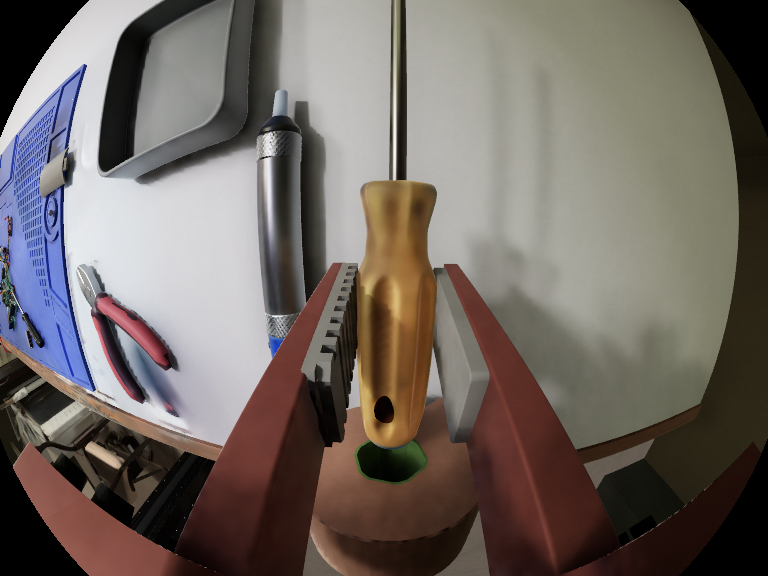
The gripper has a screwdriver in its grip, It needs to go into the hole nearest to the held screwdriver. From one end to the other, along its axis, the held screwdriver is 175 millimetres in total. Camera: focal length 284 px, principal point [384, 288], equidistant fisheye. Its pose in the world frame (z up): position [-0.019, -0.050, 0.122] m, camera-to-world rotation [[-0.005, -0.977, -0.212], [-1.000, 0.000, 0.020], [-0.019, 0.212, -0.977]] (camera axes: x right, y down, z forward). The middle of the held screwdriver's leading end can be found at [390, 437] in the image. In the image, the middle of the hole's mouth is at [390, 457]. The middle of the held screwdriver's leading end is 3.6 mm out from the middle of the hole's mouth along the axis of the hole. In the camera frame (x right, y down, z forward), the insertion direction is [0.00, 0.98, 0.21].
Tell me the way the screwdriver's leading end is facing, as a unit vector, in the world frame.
[-1.00, 0.02, -0.05]
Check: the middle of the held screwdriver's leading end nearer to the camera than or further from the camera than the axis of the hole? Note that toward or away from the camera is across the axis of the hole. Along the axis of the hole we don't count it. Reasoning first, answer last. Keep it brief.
Leading end at [390, 437], hole at [390, 457]
Gap along the axis ≈ 3.6 mm
Pushed straight in, it lands at [390, 445]
Its miss has a component of 11.8 px further from the camera
Scale that way ≈ 2.04 px/mm
Offset = 11.8 / 2.04 = 5.8 mm
Final answer: Further
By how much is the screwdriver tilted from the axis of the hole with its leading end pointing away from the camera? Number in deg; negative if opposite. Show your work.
If it were straight, the screwdriver would be seen about 48° from end-on
It's seen about 45° from end-on
Its rear end leans 48 - 45 = 3° nearer to the camera, so its leading end points further from the camera
Final answer: 3
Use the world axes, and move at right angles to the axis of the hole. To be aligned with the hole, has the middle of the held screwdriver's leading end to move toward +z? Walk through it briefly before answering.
Move to the right ≈ 0.0 mm, along [0.00, -1.00, 0.01]
Move further from the camera ≈ -5.8 mm, along [0.00, -0.01, -1.00]
z: 0.0 × 0.01 + -5.8 × -1.0 = 5.8 mm
Final answer: Yes
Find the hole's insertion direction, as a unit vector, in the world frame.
[-1.00, 0.00, 0.00]
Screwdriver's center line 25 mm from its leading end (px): [393, 376]
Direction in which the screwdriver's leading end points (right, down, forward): [-0.01, 0.97, 0.26]
